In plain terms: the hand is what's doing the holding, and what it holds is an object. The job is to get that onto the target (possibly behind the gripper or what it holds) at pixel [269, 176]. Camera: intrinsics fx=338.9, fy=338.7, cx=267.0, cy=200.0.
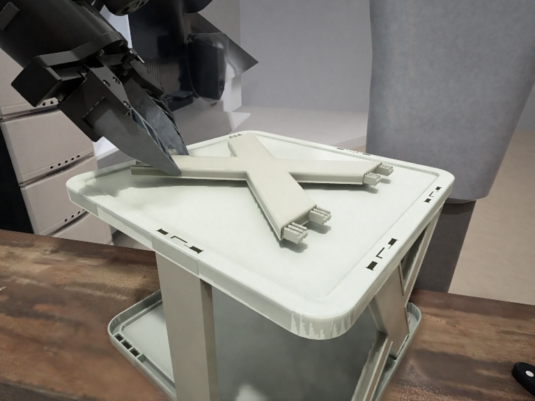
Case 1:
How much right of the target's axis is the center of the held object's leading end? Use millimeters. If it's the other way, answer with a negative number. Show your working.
Bottom at (261, 173), target at (269, 176)
Gap along the axis ≈ 4.8 mm
Pushed straight on, it lands at (261, 179)
Its miss has a component of 7.6 px left
Scale that way ≈ 1.16 px/mm
Offset = 7.6 / 1.16 = 6.6 mm
Answer: -6.6
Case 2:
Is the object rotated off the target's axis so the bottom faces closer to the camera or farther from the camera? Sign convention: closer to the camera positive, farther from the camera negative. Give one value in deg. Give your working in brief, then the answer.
If it were straight, the object would be seen about 69° from end-on
It's seen about 69° from end-on
Its upper end leans 69 - 69 = 0°
Answer: 0
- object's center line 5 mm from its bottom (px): (261, 168)
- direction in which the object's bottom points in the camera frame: [-0.02, 0.90, 0.43]
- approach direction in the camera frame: [-0.02, 0.90, 0.43]
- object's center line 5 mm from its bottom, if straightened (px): (261, 168)
